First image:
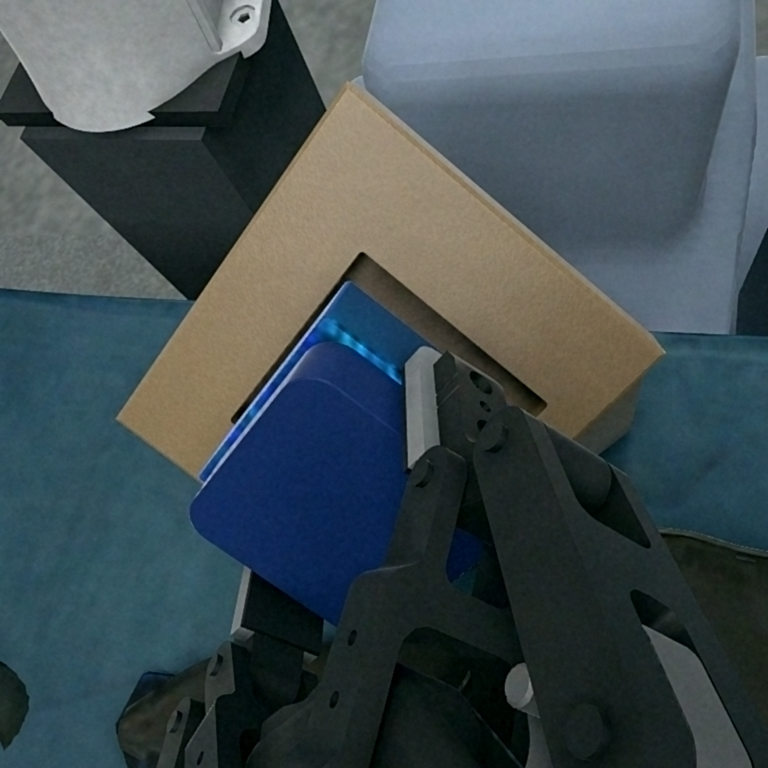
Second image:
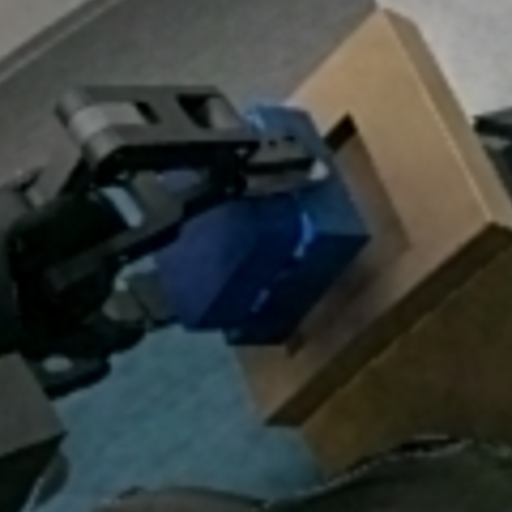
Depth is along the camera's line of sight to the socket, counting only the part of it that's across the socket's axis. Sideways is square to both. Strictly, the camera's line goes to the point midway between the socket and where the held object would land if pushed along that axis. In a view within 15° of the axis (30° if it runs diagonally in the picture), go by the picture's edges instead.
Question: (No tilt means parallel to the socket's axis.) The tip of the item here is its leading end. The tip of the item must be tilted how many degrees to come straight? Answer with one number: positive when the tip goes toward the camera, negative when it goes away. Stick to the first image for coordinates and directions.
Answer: -9°
